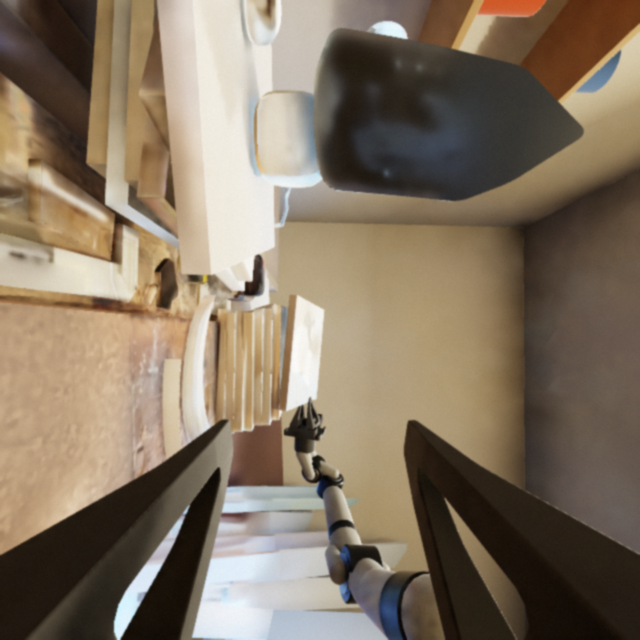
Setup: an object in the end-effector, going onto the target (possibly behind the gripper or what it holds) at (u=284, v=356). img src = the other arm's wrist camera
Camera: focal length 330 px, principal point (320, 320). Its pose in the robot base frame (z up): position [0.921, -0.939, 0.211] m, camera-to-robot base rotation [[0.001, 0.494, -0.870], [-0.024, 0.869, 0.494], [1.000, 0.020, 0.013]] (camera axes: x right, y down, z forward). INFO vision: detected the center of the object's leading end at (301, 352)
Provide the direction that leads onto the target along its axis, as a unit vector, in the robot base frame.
[0.00, 0.00, -1.00]
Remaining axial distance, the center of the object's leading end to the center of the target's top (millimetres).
Unclear from this far: about 17 to 105 mm. A closer look would settle it.
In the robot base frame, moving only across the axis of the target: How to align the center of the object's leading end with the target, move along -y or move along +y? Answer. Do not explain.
+y
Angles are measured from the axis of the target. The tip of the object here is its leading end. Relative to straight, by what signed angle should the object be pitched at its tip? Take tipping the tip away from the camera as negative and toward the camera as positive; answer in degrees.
+16°
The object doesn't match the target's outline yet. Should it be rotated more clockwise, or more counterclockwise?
It should be rotated more counterclockwise.
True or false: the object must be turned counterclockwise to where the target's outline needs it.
True
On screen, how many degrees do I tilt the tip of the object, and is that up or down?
4°, down
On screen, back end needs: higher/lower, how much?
Higher, 4°
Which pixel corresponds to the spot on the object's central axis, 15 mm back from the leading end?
(306, 353)
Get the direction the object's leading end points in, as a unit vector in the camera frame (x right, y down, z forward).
[-0.96, -0.06, 0.28]
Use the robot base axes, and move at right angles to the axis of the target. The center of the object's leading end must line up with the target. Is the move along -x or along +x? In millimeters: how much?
Can't tell exactly from this view: somewhere between 6 mm -x and 13 mm +x. I'd look again from closer, or from another side.
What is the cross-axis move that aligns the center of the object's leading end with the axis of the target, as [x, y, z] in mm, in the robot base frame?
[-0.1, 14.0, 0.0]
